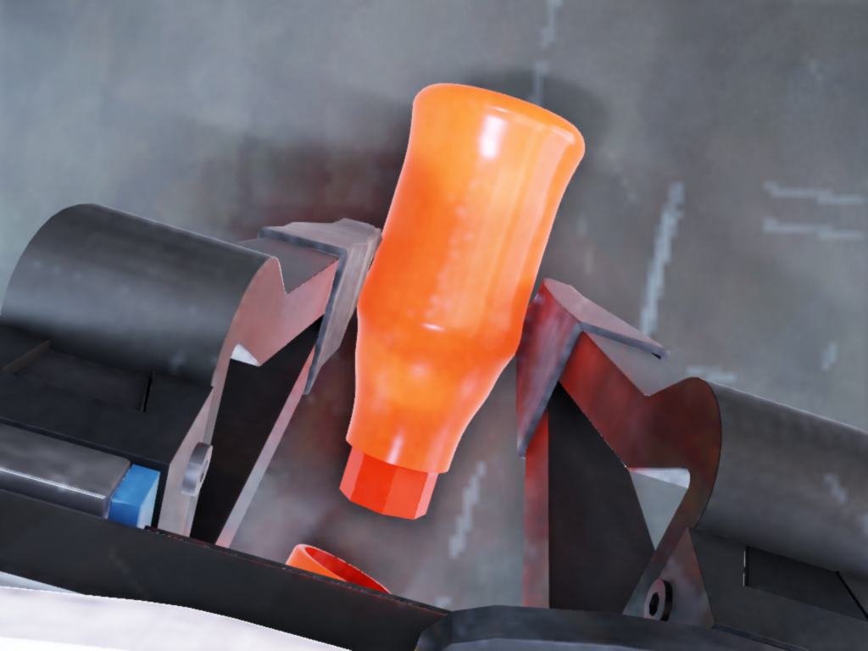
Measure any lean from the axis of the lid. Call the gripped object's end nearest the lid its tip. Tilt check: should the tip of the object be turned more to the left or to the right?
left

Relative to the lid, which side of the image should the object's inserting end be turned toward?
Left

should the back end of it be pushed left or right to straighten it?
right

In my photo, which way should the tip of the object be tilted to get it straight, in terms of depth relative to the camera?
Toward the camera

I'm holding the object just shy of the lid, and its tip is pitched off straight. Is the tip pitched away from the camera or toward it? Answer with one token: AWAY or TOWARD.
AWAY

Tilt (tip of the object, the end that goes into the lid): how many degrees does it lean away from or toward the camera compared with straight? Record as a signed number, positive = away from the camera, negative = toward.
12°

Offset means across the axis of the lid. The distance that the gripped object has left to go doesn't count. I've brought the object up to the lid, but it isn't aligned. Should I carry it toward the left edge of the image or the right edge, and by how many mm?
The right edge, 1 mm

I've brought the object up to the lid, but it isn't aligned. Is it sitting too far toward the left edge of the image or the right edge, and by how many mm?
The left edge, 1 mm
